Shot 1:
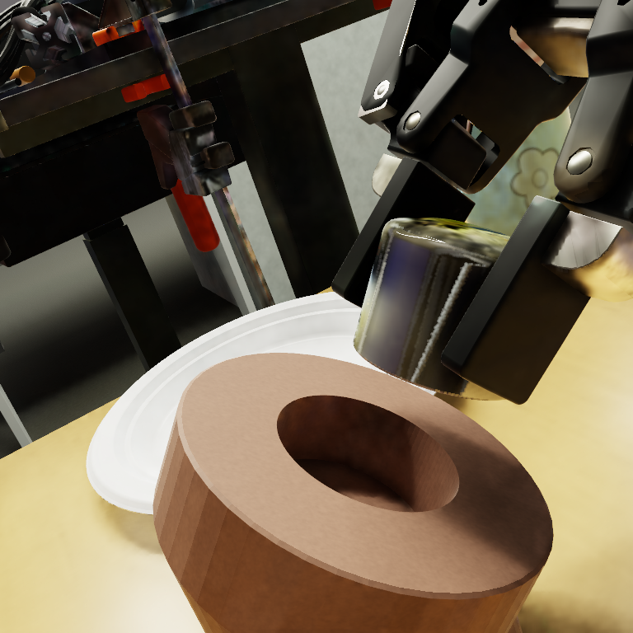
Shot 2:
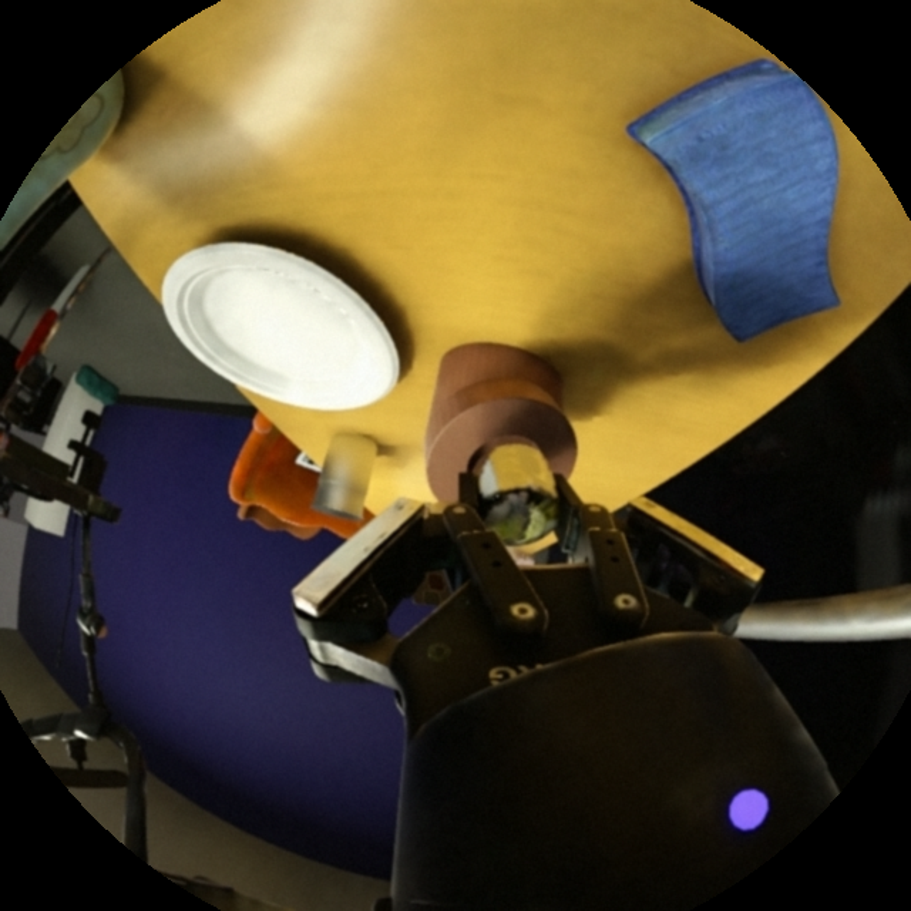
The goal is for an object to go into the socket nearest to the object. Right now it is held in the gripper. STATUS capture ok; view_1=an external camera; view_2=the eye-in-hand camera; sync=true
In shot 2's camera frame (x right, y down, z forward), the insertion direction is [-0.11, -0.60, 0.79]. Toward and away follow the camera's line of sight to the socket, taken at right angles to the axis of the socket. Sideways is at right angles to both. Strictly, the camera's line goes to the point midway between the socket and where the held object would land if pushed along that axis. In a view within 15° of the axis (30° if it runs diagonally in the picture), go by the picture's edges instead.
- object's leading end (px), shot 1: (434, 365)
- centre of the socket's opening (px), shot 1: (368, 447)
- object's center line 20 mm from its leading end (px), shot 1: (458, 282)
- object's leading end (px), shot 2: (511, 476)
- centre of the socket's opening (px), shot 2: (504, 468)
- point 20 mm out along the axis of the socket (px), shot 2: (513, 492)
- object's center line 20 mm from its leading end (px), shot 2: (515, 504)
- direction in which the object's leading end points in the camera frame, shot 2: [0.03, -0.61, 0.80]
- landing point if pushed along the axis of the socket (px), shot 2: (502, 451)
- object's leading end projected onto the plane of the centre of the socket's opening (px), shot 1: (403, 439)
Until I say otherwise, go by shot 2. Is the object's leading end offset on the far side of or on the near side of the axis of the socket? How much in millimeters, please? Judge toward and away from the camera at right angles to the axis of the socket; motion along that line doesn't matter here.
12.0 mm to the near side
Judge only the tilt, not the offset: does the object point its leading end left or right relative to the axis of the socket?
right
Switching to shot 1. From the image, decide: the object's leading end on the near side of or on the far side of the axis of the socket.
far side
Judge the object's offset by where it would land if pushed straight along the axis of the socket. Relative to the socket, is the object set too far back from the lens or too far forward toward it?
Too far back from the lens, 10.1 mm.
